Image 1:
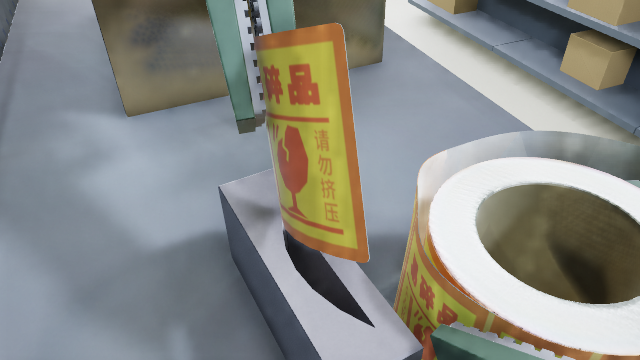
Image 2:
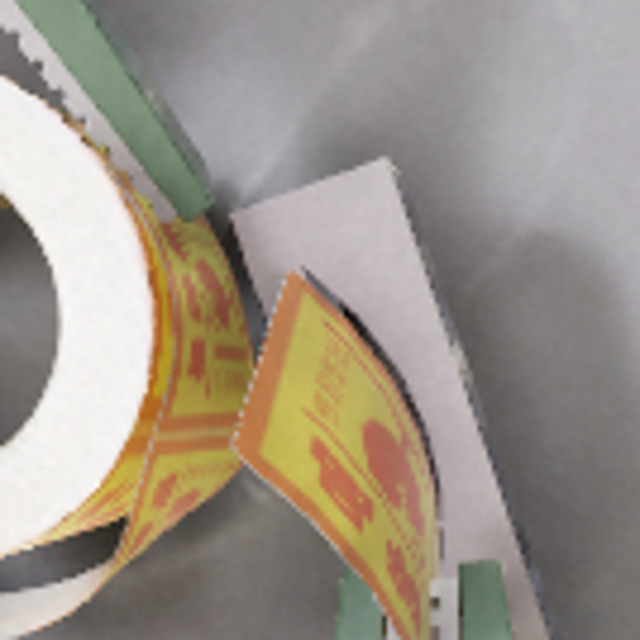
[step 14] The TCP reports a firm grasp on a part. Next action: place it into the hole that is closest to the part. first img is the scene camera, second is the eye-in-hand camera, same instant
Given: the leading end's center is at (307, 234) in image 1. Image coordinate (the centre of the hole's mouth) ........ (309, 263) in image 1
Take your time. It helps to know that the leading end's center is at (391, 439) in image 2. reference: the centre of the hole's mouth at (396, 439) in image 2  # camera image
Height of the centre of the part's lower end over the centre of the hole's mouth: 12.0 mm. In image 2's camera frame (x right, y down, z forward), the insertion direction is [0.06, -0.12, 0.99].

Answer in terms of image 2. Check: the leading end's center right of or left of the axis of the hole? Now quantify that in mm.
0 mm
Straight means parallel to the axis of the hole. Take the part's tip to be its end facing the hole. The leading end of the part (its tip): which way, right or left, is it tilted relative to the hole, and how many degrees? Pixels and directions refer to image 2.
Left, 3.0°
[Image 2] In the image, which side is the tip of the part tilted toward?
Left
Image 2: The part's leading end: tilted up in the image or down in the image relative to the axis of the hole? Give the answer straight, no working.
up
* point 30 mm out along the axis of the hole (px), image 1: (305, 180)
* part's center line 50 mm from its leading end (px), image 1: (277, 42)
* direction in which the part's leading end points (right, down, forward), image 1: [0.13, 0.95, 0.28]
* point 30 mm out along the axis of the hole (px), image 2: (373, 450)
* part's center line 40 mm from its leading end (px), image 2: (378, 601)
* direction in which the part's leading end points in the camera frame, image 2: [0.00, -0.49, 0.87]
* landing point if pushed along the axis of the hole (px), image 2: (399, 435)
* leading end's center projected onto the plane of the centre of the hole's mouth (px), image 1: (308, 264)
